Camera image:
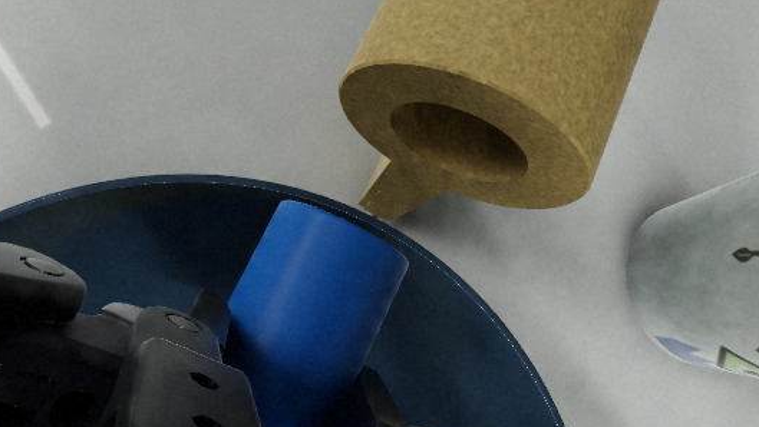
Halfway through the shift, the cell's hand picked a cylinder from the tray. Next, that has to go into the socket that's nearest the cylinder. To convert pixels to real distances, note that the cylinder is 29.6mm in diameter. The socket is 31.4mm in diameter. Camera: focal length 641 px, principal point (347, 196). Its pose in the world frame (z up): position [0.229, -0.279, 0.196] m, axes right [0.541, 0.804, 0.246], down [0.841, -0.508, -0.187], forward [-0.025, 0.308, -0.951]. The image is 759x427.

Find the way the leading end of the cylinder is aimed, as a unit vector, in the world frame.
[-0.51, 0.86, 0.07]

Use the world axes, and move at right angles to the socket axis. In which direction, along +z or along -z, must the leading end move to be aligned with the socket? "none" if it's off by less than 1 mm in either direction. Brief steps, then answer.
Move right ≈ 13.6 mm, along [0.84, 0.49, 0.21]
Move farther from the camera ≈ -1.8 mm, along [0.18, 0.11, -0.98]
z: 13.6 × 0.21 + -1.8 × -0.98 = 4.6 mm
Final answer: +z

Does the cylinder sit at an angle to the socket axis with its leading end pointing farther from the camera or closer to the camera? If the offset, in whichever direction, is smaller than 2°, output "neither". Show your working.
If it were straight, the cylinder would be seen about 77° from end-on
It's seen about 81° from end-on
Its rear end leans 81 - 77 = 4° farther from the camera, so its leading end points closer to the camera
Final answer: closer

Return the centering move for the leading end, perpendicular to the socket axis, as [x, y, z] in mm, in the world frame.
[11.2, 6.5, 4.6]

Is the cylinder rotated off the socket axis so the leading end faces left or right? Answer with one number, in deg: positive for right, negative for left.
+1

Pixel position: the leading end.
(344, 232)

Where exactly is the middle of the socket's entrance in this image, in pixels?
(456, 144)

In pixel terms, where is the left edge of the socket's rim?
(390, 115)

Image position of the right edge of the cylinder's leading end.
(409, 263)

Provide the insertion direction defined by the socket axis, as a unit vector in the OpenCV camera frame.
[0.42, -0.86, 0.28]

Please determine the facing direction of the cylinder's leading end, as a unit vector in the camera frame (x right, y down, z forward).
[0.43, -0.88, 0.21]

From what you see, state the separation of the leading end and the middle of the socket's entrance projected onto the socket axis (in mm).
27.7

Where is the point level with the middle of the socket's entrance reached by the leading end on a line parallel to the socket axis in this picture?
(398, 122)
